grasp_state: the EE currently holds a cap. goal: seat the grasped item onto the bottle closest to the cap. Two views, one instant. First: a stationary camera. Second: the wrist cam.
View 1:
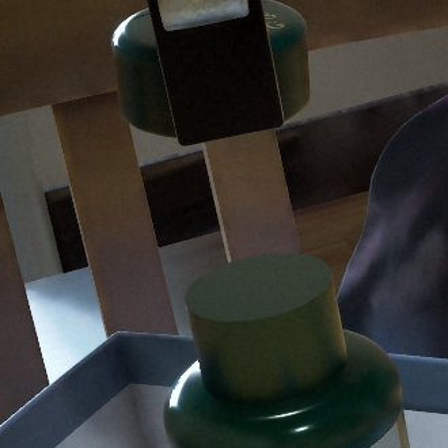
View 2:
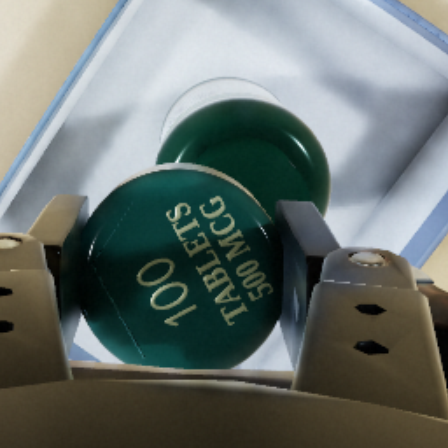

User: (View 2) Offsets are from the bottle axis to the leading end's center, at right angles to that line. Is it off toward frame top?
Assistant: No
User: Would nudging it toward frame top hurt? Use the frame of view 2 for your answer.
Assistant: No
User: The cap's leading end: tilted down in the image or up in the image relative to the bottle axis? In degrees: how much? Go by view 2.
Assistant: Down, 6°
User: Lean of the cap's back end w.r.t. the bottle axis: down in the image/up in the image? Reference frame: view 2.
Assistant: Up
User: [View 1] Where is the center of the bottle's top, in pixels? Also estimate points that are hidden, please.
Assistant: [258, 286]
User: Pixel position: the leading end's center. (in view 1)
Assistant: [215, 104]
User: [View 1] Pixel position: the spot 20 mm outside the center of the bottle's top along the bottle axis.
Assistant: [240, 199]
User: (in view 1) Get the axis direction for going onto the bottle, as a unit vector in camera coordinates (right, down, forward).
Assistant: [0.15, 0.89, 0.43]
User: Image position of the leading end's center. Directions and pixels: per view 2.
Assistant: [180, 256]
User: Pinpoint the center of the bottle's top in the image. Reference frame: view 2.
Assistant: [248, 209]
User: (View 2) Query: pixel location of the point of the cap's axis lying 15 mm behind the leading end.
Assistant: [179, 273]
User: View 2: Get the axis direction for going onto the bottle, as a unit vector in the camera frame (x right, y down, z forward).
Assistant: [0.10, -0.12, 0.99]
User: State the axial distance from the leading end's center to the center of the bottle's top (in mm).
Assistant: 34.7 mm
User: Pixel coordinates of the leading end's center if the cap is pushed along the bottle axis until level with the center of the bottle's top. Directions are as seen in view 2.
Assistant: [180, 213]
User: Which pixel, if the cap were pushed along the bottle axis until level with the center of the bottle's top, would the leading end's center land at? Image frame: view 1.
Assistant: [246, 254]
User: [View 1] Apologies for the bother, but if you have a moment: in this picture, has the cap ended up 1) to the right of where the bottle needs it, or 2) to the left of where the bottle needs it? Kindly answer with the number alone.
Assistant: 2
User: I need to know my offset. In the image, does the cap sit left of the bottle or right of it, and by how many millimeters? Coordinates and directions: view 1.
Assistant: Left of it, 1.1 mm
